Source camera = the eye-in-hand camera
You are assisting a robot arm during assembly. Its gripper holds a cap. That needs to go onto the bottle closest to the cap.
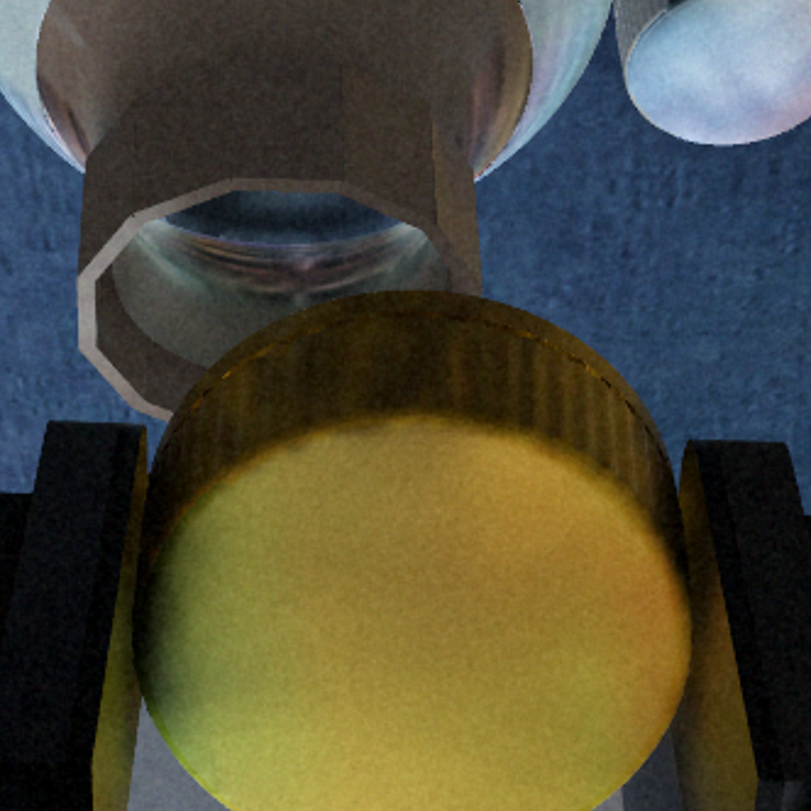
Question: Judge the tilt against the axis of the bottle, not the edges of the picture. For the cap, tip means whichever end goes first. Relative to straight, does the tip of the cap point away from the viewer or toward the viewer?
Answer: away
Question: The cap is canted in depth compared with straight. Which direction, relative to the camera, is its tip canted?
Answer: Away from the camera
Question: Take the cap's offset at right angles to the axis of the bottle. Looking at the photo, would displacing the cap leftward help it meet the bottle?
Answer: Yes
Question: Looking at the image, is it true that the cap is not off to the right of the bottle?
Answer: No
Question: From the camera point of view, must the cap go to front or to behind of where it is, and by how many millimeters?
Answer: To behind, 5.8 mm
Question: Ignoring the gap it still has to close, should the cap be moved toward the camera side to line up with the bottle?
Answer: No
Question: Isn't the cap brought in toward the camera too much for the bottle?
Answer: Yes
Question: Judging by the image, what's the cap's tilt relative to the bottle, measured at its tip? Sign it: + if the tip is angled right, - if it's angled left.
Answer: 2°
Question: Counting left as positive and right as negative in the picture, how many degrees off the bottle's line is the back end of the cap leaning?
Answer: 2°
